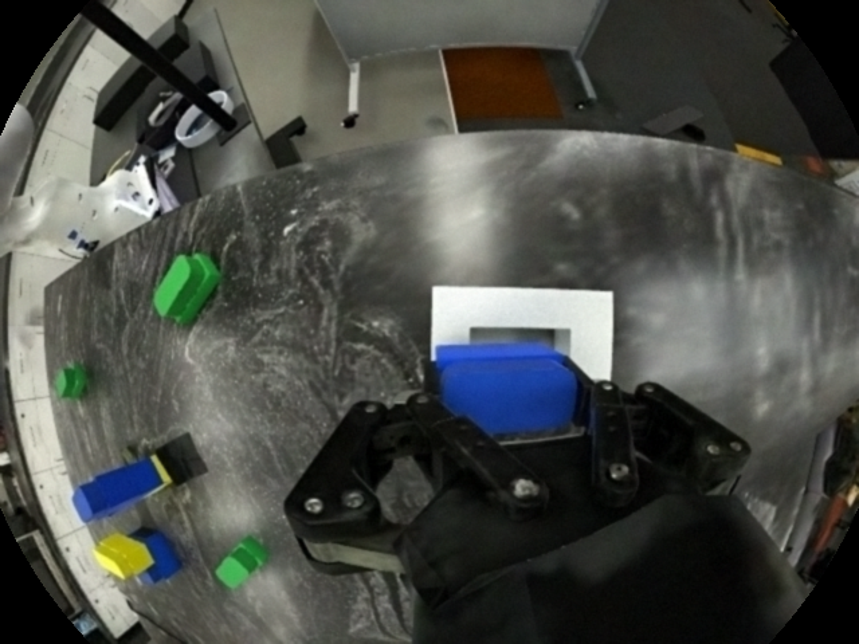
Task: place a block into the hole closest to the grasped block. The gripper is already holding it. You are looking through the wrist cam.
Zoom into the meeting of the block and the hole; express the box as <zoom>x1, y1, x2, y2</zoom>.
<zoom>290, 220, 600, 530</zoom>
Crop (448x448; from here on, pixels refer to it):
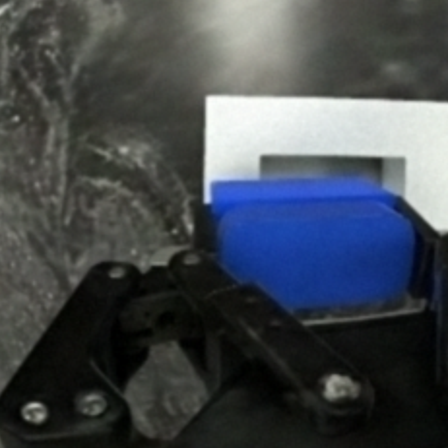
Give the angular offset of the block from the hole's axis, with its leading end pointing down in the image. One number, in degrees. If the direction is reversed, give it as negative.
-7
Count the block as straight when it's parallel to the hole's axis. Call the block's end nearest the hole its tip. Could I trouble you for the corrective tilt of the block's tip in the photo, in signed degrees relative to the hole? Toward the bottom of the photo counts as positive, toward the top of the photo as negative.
+7°
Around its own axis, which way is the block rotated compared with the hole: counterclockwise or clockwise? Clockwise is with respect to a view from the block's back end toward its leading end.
counterclockwise
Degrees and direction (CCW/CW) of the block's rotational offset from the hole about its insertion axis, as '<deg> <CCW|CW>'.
2 CCW
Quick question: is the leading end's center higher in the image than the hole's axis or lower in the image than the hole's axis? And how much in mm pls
lower, 8.8 mm
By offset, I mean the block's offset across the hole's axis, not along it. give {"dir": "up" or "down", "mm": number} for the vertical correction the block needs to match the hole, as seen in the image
{"dir": "up", "mm": 8.8}
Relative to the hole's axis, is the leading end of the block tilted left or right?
left
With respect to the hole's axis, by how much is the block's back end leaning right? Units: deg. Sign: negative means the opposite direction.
5
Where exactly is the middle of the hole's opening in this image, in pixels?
[334, 193]
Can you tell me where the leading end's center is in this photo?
[287, 216]
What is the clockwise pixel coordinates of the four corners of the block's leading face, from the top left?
[209, 180], [361, 176], [358, 248], [211, 255]
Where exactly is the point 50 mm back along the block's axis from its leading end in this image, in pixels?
[315, 255]
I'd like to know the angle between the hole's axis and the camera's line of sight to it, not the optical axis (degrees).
12°
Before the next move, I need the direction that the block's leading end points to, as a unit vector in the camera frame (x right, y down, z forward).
[0.00, -0.10, 1.00]
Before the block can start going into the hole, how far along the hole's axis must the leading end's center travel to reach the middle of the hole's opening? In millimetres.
Can't tell exactly from nearly end-on: about 0 to 13 mm. A side view would help.
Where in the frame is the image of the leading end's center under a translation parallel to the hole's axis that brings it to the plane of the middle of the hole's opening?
[286, 215]
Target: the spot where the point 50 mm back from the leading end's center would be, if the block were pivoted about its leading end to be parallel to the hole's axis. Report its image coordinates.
[302, 237]
